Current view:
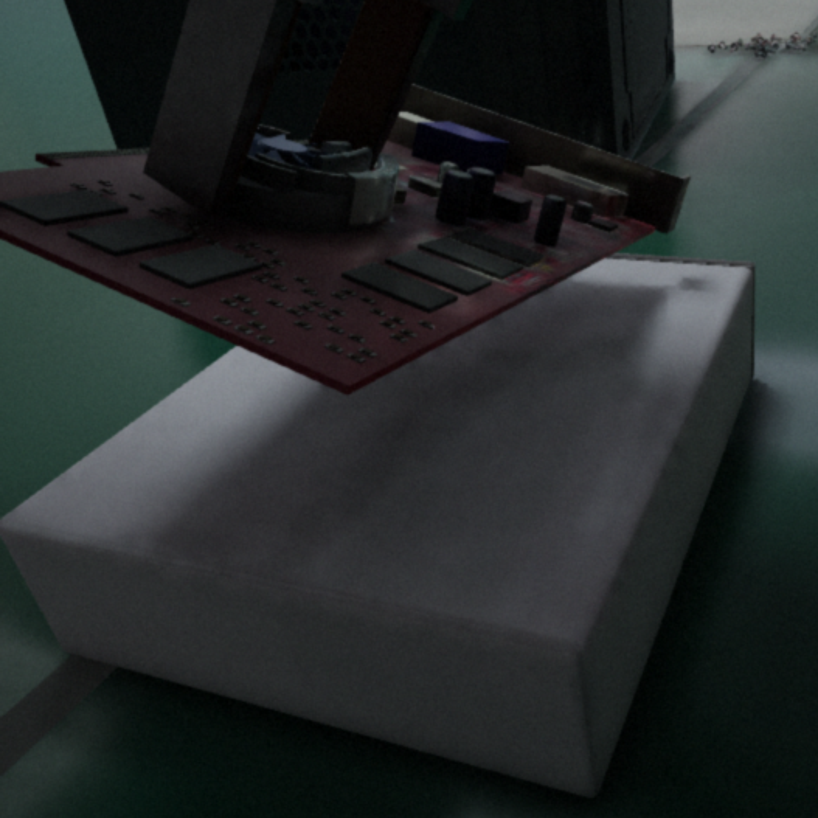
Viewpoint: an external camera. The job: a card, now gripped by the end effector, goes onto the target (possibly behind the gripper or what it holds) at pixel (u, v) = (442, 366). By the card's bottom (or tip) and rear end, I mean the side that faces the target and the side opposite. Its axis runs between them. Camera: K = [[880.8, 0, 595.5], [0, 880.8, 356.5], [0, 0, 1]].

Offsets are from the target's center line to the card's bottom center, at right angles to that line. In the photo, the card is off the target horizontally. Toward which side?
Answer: The left side
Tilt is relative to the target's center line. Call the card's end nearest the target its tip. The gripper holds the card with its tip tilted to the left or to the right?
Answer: The tip is tilted to the left.
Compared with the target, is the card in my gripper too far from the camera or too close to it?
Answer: It's too close to the camera.
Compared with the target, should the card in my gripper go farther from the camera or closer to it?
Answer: It should go farther from the camera.
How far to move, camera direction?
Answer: 3 mm away from the camera.
